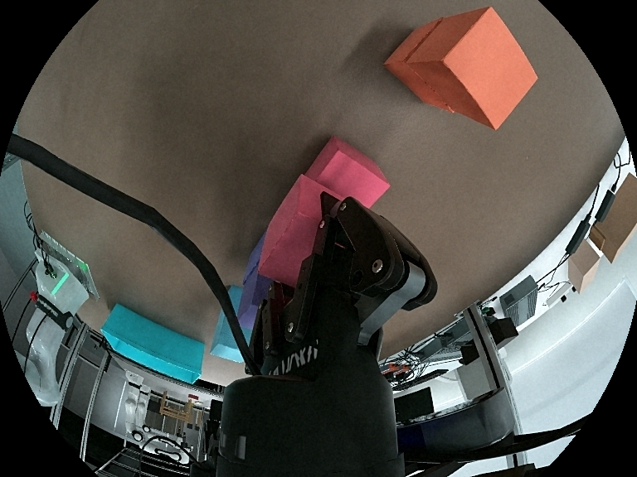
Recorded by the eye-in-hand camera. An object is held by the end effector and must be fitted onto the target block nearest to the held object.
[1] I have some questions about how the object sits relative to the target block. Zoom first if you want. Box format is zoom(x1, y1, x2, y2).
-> zoom(190, 70, 470, 350)
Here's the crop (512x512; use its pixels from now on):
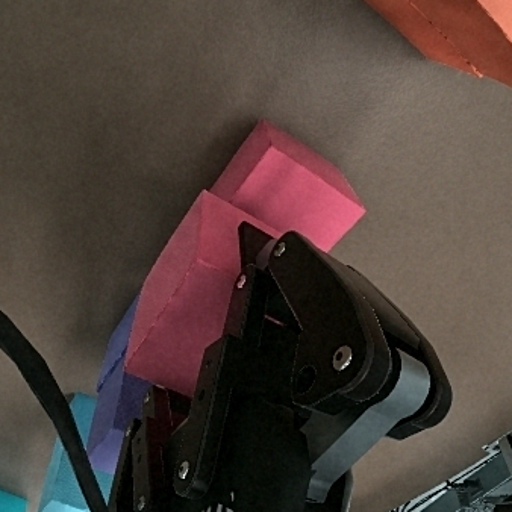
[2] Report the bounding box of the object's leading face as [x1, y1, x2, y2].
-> [143, 187, 309, 328]
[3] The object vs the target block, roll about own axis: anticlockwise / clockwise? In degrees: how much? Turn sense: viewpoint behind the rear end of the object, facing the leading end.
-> 1 degree anticlockwise
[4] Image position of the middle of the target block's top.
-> (285, 224)
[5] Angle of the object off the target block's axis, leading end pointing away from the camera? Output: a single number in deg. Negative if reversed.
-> 0
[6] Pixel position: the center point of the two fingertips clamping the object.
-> (221, 283)
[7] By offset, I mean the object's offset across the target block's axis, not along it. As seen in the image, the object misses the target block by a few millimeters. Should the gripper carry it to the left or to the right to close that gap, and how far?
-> To the right, 32 mm
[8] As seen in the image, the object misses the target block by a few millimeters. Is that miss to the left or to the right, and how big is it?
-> To the left, 32 mm
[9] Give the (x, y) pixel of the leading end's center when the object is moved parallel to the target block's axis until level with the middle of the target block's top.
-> (223, 248)
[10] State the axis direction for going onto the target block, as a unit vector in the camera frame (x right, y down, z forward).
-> [-0.02, -0.64, 0.77]
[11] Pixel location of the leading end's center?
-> (223, 265)
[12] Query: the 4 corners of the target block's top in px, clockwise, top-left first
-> (271, 143), (367, 211), (295, 290), (201, 239)
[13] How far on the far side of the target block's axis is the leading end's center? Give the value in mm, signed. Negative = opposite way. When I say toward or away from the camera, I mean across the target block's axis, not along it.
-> 10
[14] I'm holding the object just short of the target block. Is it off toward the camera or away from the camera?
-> It's off away from the camera.
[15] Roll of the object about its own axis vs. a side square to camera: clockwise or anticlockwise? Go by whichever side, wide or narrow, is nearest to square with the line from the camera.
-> clockwise
